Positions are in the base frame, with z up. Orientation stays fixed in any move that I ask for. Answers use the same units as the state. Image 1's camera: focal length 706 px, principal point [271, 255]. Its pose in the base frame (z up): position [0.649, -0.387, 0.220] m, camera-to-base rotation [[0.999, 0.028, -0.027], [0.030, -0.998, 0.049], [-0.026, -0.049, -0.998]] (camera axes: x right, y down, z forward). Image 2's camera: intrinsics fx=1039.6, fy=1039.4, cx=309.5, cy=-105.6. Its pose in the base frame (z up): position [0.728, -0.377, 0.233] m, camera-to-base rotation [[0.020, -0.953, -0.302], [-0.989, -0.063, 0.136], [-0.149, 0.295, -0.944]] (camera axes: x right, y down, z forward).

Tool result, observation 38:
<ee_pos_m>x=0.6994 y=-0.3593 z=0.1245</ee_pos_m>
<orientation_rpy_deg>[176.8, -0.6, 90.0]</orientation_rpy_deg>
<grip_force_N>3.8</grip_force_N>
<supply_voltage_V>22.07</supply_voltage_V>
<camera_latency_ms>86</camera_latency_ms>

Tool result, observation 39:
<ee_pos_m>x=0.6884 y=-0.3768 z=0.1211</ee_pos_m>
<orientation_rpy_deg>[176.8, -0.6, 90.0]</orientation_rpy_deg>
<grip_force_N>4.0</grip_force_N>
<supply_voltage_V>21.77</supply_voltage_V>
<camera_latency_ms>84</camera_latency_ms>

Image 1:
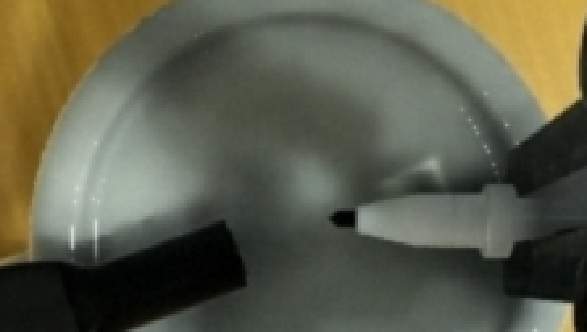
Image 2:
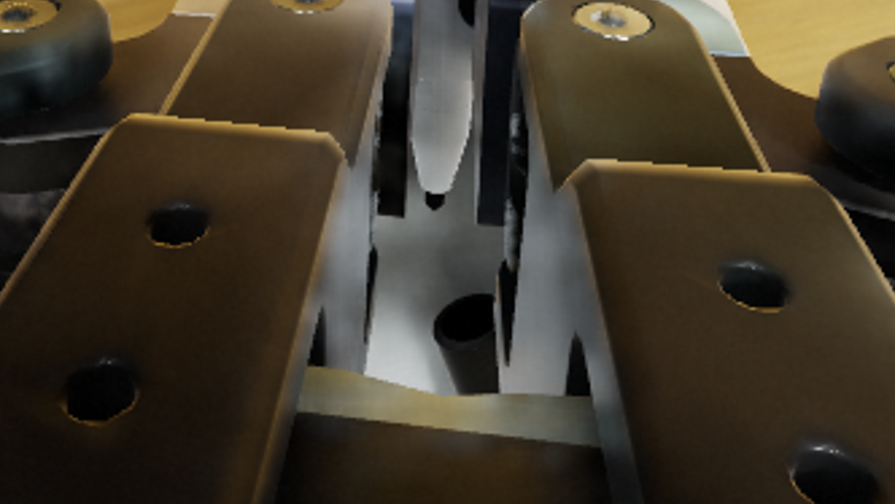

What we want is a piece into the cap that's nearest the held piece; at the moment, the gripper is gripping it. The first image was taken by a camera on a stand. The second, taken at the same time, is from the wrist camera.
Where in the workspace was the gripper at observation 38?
x=0.6994 y=-0.3593 z=0.1245
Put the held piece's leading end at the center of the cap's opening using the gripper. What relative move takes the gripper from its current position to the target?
x=-0.0120 y=-0.0052 z=0.0037
